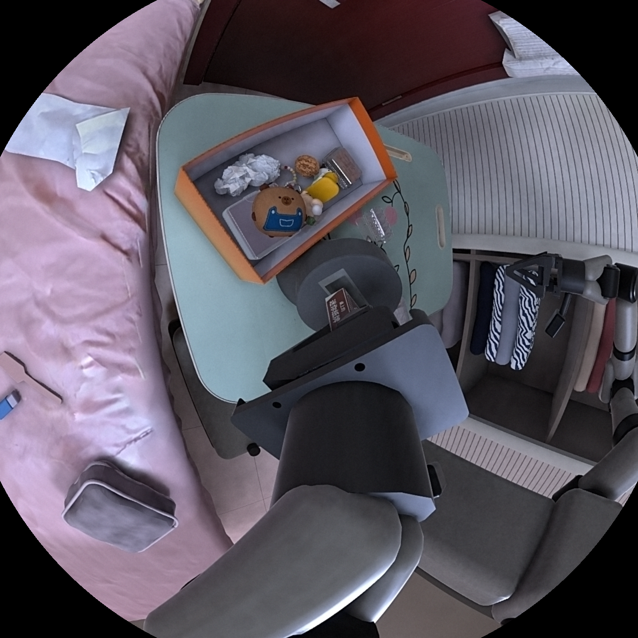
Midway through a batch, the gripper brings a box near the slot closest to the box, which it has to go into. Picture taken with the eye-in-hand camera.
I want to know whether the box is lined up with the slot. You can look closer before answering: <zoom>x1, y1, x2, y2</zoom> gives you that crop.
<zoom>310, 240, 420, 350</zoom>
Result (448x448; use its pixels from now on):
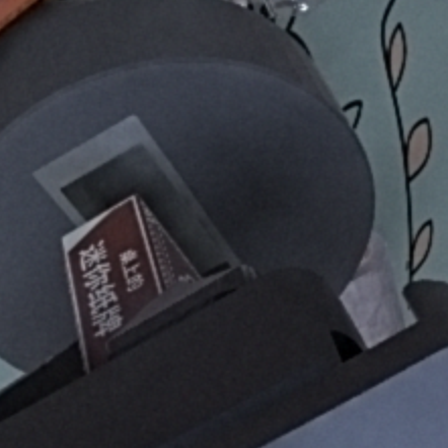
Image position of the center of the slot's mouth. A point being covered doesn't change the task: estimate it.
(166, 251)
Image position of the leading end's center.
(168, 301)
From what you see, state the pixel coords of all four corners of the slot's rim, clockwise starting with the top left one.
(58, 189), (141, 142), (258, 305), (186, 341)
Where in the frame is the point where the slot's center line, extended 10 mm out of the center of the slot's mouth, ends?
(174, 278)
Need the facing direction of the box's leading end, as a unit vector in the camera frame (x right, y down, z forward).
[-0.10, -0.68, 0.72]
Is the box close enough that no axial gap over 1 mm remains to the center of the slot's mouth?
no
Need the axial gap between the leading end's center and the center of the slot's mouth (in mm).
22.9 mm
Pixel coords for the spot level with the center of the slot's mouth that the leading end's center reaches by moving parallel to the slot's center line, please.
(150, 234)
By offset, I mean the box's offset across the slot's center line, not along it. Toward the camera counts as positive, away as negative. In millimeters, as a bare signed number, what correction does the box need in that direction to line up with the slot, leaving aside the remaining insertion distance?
-6.5
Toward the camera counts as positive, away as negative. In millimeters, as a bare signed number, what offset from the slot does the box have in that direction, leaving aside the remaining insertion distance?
6.5
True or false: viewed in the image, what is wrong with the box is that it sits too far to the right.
False
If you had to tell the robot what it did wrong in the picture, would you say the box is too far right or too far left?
I'd say it's too far left.
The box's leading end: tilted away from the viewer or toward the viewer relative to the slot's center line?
away
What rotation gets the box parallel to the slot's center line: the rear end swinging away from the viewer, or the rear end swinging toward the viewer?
away
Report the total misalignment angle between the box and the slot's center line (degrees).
2°
